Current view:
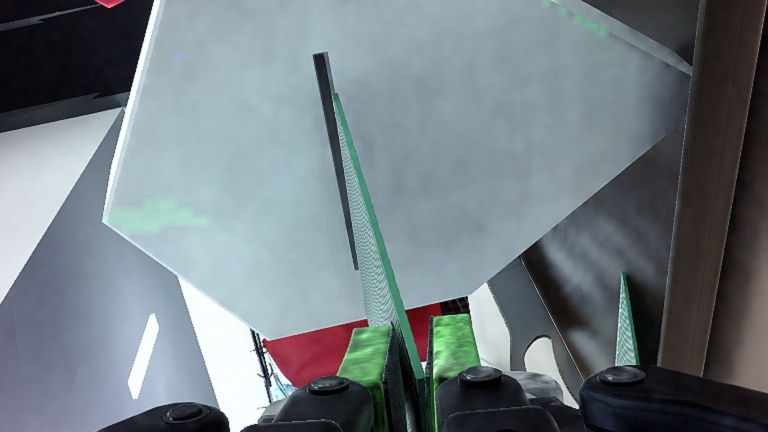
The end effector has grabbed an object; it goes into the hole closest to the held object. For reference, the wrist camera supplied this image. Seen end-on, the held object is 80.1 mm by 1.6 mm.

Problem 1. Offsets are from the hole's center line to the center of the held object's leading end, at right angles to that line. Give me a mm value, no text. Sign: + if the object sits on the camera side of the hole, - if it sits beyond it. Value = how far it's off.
-9
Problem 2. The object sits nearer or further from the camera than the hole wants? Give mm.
Further, 9 mm.
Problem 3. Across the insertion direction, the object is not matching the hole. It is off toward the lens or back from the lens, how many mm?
Back from the lens, 9 mm.
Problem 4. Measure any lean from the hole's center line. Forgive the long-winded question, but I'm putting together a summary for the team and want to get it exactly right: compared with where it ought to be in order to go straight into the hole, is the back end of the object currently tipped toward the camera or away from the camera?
Toward
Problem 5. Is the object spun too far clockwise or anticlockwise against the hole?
clockwise
